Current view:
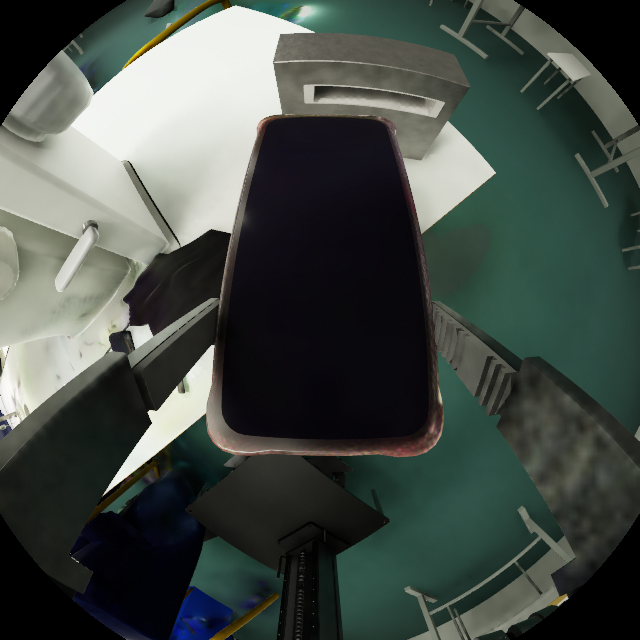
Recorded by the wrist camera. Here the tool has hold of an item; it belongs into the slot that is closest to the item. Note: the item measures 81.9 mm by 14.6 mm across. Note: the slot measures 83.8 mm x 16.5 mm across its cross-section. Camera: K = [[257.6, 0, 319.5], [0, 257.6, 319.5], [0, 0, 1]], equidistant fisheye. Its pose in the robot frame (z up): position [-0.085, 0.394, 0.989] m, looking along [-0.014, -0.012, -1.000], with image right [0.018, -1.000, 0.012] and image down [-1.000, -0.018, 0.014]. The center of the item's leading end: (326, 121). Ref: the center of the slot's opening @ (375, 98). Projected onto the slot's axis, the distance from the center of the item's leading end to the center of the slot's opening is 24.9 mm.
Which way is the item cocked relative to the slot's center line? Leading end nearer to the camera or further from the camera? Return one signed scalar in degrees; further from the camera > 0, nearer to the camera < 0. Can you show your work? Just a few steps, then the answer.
If it were straight, the item would be seen about 47° from end-on
It's seen about 30° from end-on
Its rear end leans 47 - 30 = 17° nearer to the camera, so its leading end points further from the camera
Answer: +17
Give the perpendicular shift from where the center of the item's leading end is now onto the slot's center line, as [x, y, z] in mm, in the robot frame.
[0.0, -32.8, 3.4]
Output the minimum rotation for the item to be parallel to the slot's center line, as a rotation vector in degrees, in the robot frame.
[0, -16, 0]
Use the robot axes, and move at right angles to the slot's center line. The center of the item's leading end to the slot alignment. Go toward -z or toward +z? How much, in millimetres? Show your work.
Move to the right ≈ 33.0 mm, along [0.00, -0.99, 0.15]
Move further from the camera ≈ 1.6 mm, along [0.00, -0.15, -0.99]
z: 33.0 × 0.15 + 1.6 × -0.99 = 3.4 mm
Answer: +z, 3.4 mm
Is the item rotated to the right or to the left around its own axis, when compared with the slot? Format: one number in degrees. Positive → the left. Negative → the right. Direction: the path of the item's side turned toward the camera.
+1
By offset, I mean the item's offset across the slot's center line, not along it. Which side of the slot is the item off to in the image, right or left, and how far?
Left, 33.0 mm
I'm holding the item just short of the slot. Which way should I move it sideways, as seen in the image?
Right.
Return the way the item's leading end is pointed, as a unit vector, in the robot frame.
[0.96, 0.00, -0.28]
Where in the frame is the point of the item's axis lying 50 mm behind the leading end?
(326, 168)
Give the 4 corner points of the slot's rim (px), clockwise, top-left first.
(312, 85), (437, 101), (429, 115), (313, 102)
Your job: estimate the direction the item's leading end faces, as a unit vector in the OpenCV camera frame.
[0.01, -0.96, 0.27]
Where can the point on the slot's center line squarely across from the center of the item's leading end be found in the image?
(378, 121)
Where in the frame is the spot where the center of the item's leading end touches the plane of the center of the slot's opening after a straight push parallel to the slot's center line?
(326, 97)
